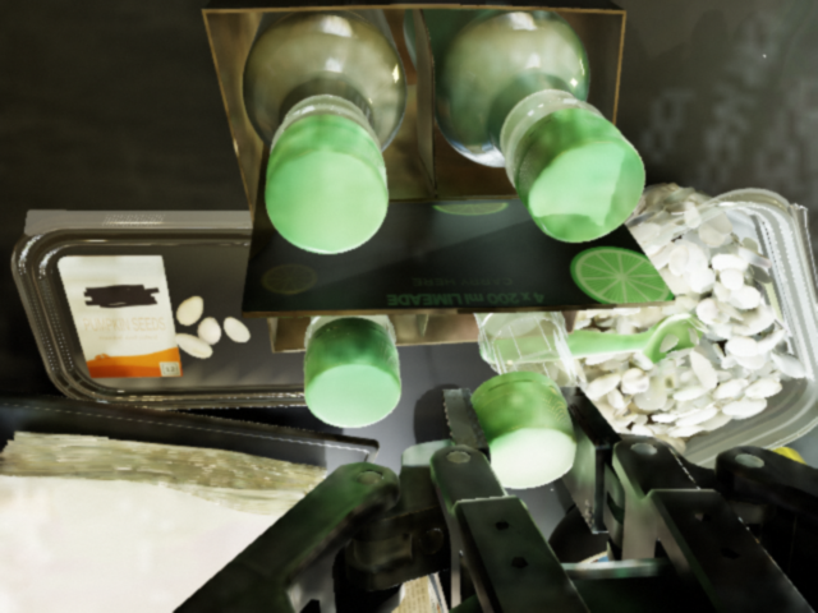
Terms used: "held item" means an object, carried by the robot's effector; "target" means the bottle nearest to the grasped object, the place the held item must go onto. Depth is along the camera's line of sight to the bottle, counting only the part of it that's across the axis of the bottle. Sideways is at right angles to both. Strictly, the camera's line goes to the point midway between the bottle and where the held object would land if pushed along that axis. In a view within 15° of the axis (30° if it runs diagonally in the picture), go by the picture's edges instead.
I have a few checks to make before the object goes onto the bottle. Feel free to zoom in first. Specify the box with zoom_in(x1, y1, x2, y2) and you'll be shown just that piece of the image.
zoom_in(420, 290, 660, 530)
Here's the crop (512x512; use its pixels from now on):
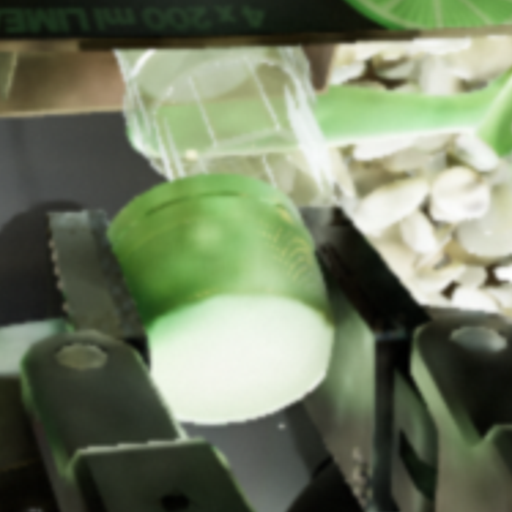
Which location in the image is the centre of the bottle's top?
[255, 187]
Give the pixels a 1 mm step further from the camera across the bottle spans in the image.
5.5
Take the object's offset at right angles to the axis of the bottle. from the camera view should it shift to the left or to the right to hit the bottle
to the right
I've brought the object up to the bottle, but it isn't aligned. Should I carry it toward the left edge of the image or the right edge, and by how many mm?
The right edge, 9 mm
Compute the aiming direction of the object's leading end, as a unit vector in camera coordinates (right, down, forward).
[-0.05, -0.62, 0.79]
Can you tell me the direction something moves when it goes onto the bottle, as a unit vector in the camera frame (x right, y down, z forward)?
[-0.11, -0.59, 0.80]
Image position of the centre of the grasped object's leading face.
[201, 245]
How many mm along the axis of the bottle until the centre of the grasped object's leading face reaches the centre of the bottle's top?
7 mm
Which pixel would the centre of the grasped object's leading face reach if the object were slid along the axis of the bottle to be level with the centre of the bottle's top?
[189, 208]
